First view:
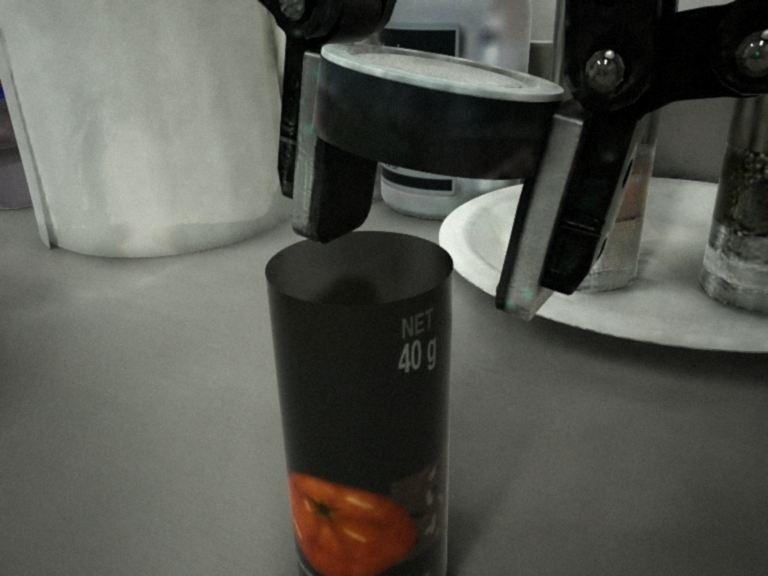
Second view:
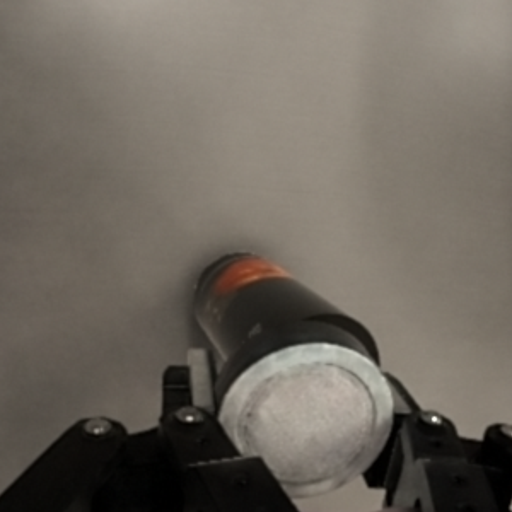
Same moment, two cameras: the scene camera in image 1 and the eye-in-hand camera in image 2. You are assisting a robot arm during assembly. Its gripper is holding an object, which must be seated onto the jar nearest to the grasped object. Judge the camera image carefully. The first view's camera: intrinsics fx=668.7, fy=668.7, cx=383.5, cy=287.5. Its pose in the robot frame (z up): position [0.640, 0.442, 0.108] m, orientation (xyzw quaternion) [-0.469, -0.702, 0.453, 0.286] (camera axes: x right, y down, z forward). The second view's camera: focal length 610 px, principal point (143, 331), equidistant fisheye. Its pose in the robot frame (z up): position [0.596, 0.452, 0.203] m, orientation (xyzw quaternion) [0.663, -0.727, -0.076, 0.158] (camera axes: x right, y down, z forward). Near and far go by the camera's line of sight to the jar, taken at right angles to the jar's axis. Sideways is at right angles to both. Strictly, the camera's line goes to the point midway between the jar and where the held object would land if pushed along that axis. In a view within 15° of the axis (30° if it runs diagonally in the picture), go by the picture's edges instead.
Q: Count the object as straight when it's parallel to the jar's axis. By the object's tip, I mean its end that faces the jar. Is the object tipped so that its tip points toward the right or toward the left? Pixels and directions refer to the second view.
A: Its tip points toward the right.
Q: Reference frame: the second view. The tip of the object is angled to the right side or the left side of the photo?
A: It is angled to the right side.
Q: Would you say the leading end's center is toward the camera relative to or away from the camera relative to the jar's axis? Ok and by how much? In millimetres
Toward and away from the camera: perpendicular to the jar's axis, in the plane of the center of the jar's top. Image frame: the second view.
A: toward, 19.9 mm
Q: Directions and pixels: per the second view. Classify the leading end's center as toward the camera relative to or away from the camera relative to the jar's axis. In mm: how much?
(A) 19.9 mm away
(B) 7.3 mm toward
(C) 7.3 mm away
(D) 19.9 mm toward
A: D
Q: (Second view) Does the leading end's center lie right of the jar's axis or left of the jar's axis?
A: left
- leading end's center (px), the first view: (428, 142)
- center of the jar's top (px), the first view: (359, 263)
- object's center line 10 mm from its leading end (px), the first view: (439, 83)
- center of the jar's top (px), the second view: (320, 378)
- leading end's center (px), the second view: (296, 399)
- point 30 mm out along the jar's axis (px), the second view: (365, 424)
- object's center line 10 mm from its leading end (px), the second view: (304, 421)
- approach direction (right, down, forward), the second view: [-0.13, -0.32, 0.94]
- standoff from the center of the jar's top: 29.4 mm
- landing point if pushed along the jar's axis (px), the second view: (259, 355)
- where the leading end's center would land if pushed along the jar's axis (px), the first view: (427, 295)
